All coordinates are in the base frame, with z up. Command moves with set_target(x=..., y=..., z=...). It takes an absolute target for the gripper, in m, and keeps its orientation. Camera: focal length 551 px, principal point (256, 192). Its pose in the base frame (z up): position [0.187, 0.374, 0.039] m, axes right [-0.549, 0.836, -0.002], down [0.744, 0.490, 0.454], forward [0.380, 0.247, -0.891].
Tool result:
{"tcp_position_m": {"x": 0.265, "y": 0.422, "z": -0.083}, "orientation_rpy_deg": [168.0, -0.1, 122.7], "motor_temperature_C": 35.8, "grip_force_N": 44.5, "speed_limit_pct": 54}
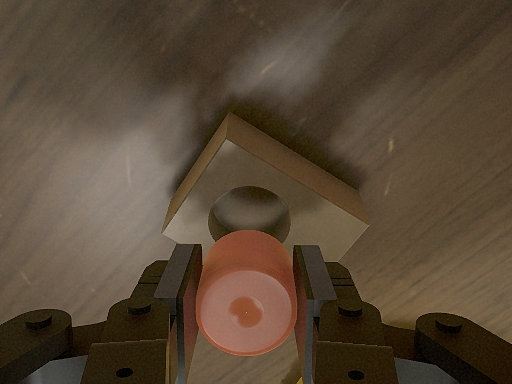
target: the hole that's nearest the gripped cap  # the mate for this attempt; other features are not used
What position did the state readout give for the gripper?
{"x": 0.265, "y": 0.422, "z": -0.083}
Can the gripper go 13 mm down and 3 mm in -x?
set_target(x=0.262, y=0.422, z=-0.096)
